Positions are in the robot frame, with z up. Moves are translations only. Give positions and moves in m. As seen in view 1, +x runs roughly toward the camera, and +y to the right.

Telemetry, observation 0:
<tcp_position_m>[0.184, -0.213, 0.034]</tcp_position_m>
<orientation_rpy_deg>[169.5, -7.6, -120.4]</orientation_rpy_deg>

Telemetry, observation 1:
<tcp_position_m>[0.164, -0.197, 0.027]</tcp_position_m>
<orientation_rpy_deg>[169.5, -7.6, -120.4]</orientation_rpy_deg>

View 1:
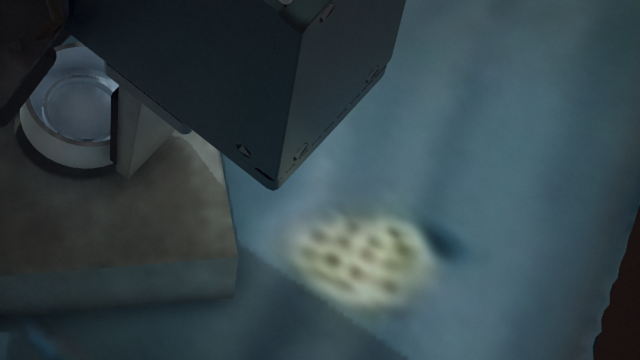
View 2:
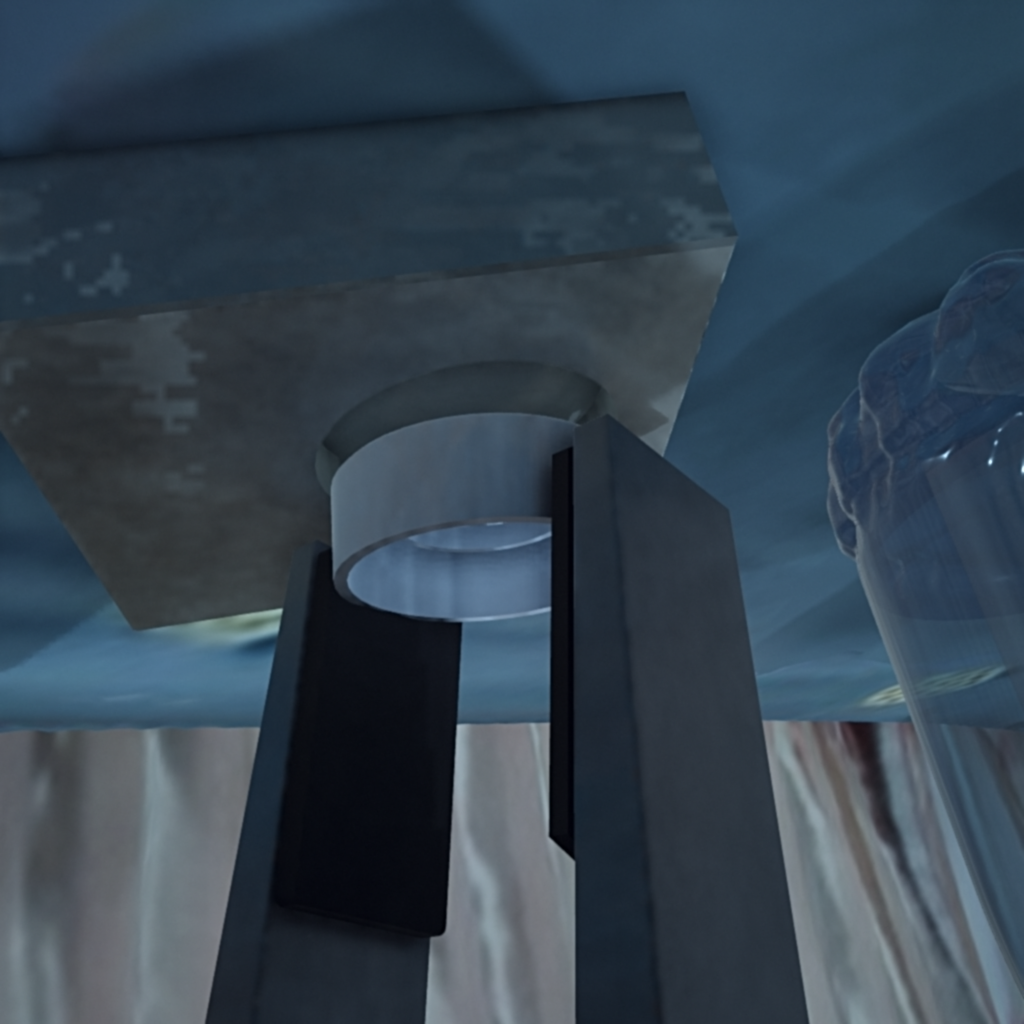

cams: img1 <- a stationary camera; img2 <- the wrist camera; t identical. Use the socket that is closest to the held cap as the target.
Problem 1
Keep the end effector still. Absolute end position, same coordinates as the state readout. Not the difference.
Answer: [0.164, -0.197, 0.027]
